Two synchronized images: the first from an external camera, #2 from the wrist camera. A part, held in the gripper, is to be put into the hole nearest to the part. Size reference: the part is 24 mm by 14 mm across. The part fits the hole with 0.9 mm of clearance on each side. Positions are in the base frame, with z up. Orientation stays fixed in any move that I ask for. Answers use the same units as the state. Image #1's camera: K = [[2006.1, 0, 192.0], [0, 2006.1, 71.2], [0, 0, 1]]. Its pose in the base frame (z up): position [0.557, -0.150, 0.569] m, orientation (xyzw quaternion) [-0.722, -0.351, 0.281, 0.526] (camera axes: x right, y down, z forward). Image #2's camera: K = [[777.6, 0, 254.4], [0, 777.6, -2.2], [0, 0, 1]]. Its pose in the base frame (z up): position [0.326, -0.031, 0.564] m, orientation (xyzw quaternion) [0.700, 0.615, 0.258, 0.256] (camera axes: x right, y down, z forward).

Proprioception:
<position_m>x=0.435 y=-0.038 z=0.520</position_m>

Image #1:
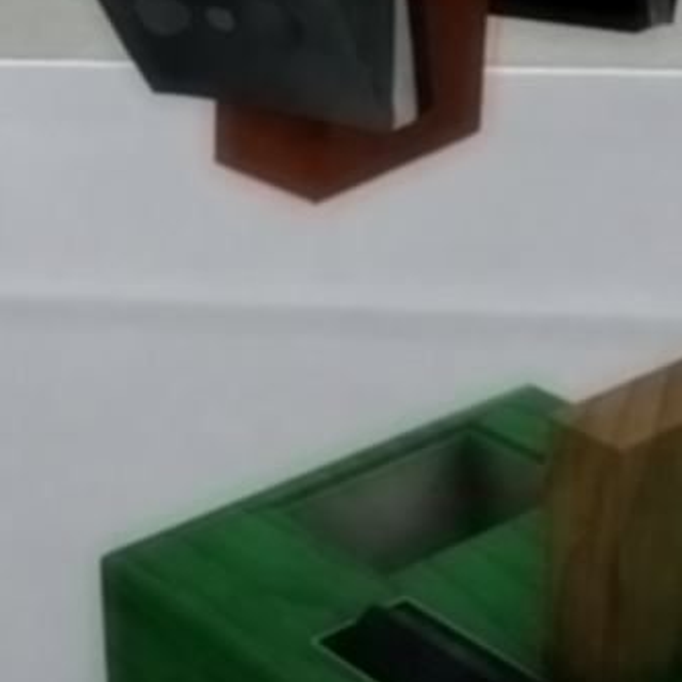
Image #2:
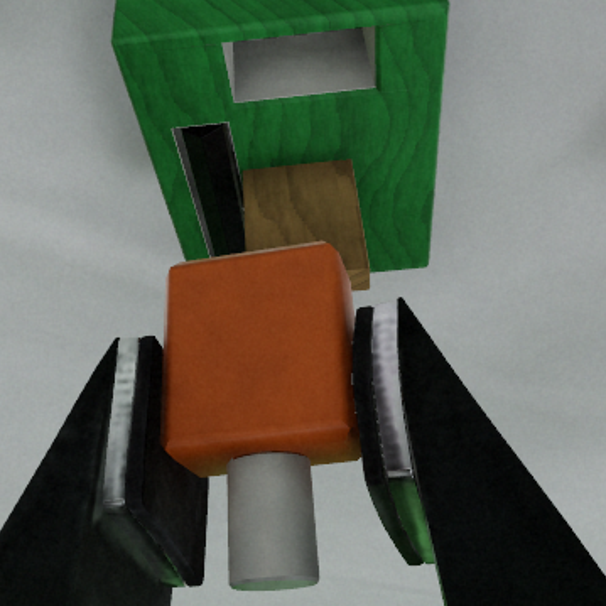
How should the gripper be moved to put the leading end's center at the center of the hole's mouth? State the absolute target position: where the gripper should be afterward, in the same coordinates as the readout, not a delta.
x=0.436 y=-0.029 z=0.484
